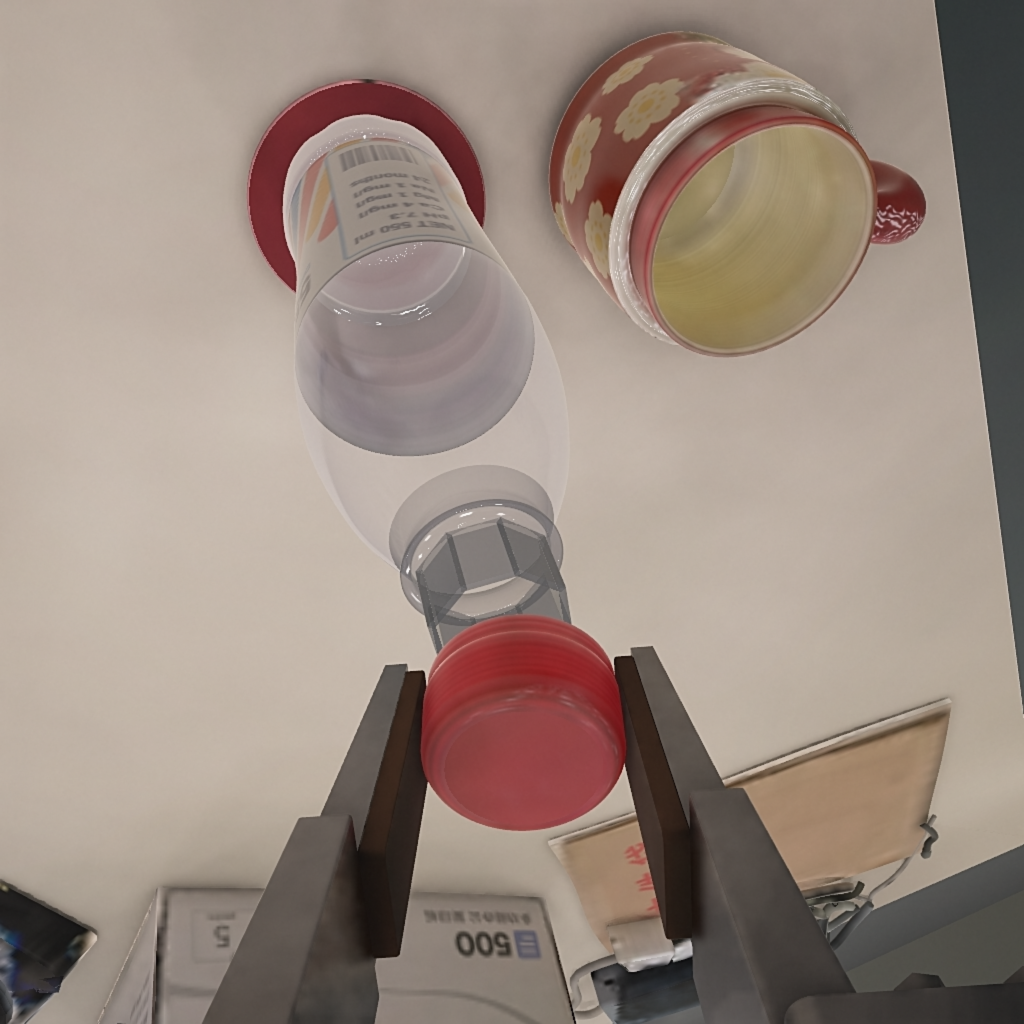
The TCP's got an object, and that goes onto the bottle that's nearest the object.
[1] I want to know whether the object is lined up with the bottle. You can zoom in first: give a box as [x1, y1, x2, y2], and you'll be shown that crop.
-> [380, 500, 680, 800]
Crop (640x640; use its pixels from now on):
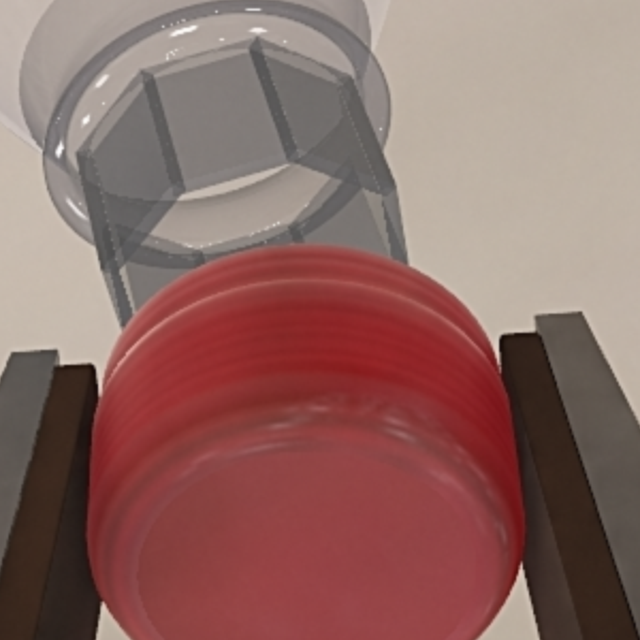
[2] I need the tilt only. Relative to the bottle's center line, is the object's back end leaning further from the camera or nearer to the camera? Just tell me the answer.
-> nearer
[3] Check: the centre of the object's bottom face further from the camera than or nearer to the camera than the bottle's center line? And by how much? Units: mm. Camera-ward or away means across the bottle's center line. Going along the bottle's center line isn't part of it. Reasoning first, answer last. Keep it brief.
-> Leading end at (301, 400), bottle at (260, 268)
Gap along the axis ≈ 12.1 mm
Pushed straight on, it lands at (266, 289)
Its miss has a component of 21.9 px further from the camera
Scale that way ≈ 7.82 px/mm
Offset = 21.9 / 7.82 = 2.8 mm
Final answer: 2.8 mm further
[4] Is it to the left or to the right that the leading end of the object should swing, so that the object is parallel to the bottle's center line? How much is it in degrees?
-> 10° left
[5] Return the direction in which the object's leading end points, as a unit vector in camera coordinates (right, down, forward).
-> [-0.01, -0.49, 0.87]
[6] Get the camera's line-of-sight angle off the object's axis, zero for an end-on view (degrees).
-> 42
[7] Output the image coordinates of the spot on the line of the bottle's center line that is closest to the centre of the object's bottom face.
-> (295, 380)
